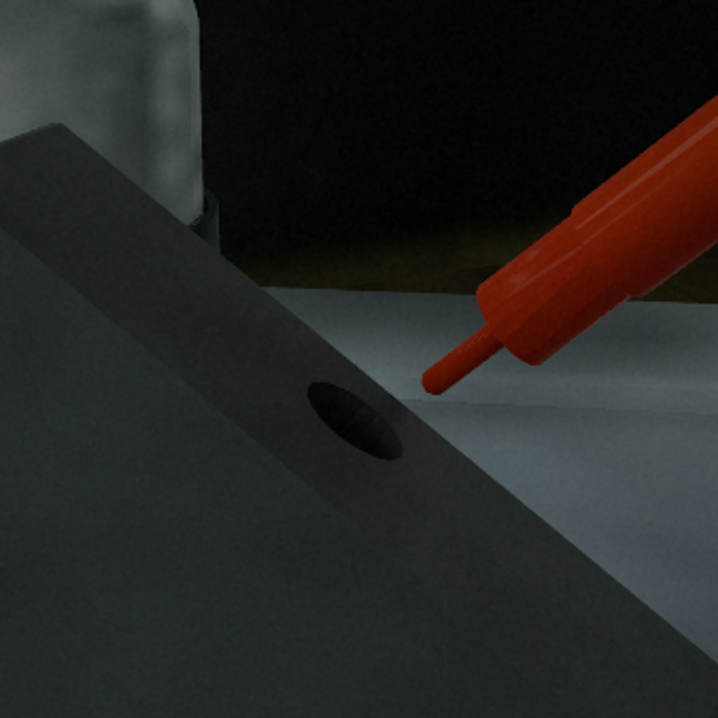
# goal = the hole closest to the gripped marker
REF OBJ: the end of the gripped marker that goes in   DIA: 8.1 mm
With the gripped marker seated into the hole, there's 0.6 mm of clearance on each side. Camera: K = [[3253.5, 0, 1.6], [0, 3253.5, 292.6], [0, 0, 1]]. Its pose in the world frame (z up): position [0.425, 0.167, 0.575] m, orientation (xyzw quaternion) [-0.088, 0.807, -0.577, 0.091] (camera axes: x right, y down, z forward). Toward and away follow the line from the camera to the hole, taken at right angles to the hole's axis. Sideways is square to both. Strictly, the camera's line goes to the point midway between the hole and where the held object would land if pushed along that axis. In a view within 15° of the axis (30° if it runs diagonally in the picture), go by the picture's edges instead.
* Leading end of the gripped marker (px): (425, 388)
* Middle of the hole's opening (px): (355, 420)
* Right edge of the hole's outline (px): (401, 456)
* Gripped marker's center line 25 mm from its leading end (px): (656, 214)
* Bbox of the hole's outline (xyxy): [307, 382, 402, 460]
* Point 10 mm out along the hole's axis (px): (426, 327)
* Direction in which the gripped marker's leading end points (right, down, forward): [-0.67, 0.57, 0.49]
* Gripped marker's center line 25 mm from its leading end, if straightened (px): (605, 156)
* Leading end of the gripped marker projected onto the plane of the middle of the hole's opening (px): (409, 408)

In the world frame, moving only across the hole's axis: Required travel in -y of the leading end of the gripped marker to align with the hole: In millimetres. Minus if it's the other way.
-9.2

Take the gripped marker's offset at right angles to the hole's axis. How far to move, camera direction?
9.6 mm toward the camera.

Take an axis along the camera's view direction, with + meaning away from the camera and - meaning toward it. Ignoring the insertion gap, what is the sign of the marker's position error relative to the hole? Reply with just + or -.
+

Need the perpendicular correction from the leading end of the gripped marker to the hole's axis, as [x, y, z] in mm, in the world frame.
[3.2, 9.2, 2.2]

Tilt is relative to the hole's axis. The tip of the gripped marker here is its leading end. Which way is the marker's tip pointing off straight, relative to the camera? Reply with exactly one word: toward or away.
away

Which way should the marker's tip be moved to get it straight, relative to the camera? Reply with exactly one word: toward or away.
toward

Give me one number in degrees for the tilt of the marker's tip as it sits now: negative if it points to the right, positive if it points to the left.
+14°

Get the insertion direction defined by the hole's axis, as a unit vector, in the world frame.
[0.58, 0.00, -0.82]
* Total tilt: 14°
